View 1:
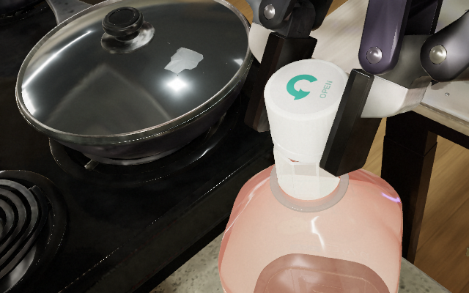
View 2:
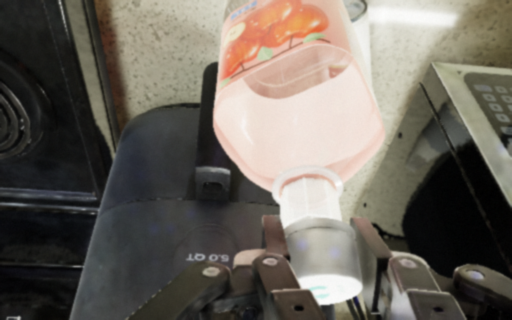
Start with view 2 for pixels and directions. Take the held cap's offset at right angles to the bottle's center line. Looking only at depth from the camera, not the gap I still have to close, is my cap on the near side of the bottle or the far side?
It's on the near side.
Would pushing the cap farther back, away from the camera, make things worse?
No
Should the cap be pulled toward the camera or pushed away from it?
pushed
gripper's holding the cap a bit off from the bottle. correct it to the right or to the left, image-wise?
to the left
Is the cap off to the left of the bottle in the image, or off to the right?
It's off to the right.
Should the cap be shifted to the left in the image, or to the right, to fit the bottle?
It should be shifted to the left.
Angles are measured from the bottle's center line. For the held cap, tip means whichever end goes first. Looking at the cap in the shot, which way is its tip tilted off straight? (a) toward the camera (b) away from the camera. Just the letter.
a
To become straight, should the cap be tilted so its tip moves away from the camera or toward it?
It should be tilted so its tip moves away from the camera.
